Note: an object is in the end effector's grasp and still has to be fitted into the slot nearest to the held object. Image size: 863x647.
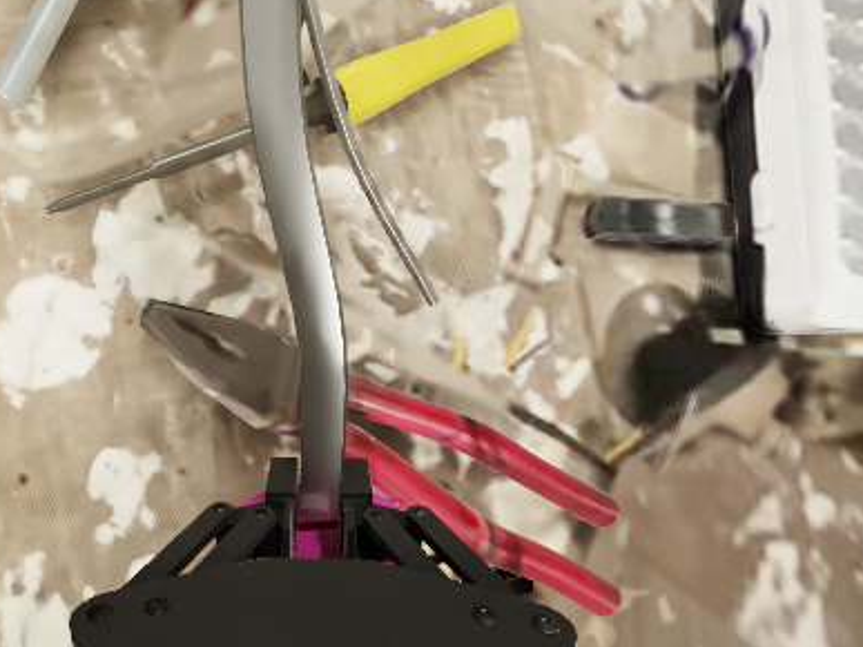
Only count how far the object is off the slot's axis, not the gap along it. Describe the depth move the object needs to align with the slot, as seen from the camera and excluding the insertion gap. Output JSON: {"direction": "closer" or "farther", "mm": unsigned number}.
{"direction": "farther", "mm": 3.9}
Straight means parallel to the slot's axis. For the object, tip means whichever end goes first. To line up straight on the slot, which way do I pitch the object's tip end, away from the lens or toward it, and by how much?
Toward the lens, 7.5°
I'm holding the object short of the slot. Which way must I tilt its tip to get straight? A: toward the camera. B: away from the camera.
A
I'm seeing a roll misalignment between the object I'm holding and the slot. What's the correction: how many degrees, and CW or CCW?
14.2° CCW
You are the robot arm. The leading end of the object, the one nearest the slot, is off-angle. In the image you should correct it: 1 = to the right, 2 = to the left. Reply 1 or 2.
2
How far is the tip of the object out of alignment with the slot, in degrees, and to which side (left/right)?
3.3 degrees, right
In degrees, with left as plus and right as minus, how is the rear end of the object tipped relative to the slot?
+3.3°
